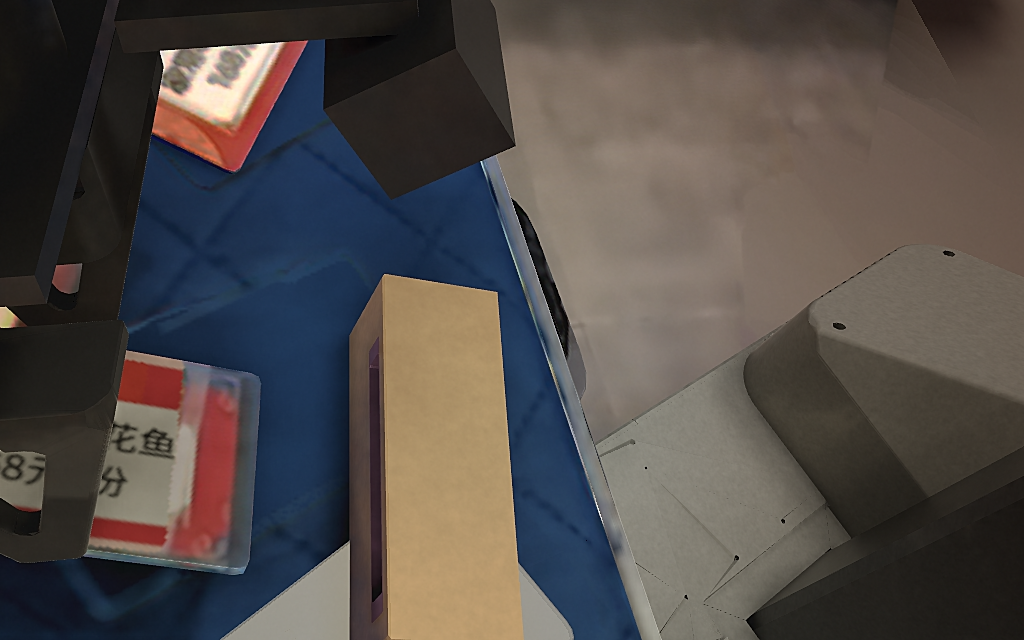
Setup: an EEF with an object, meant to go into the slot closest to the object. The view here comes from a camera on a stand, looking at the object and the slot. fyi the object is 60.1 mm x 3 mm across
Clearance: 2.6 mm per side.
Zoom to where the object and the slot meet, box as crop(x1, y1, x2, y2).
crop(0, 160, 480, 640)
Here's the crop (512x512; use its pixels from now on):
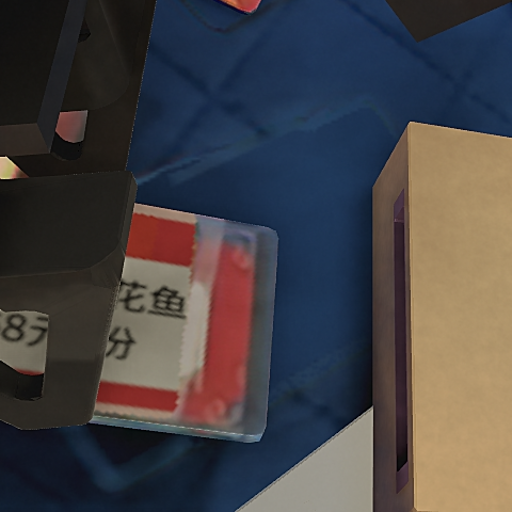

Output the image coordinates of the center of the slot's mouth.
(400, 332)

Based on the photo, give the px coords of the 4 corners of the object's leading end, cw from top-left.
(279, 230), (265, 434), (262, 442), (276, 238)

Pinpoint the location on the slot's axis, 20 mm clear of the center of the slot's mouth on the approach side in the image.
(317, 324)

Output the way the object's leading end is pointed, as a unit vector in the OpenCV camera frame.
[0.92, 0.20, 0.33]

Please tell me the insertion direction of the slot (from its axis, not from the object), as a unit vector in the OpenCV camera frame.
[0.92, 0.14, 0.36]

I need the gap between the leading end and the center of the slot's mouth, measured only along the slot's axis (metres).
0.0298 m

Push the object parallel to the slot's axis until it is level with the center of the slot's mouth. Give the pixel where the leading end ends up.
(396, 341)

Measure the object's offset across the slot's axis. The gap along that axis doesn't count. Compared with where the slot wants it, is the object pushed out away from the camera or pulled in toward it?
Pushed out

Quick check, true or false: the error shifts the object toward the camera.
False

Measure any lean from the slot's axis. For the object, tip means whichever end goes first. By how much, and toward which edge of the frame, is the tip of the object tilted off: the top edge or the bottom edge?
3° toward the bottom edge

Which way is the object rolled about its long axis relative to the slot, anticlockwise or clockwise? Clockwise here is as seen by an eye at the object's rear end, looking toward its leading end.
anticlockwise

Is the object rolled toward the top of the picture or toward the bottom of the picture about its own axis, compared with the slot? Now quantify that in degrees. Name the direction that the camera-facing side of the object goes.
up, 13°

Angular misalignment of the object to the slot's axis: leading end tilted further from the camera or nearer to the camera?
nearer

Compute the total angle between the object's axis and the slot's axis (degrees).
4°
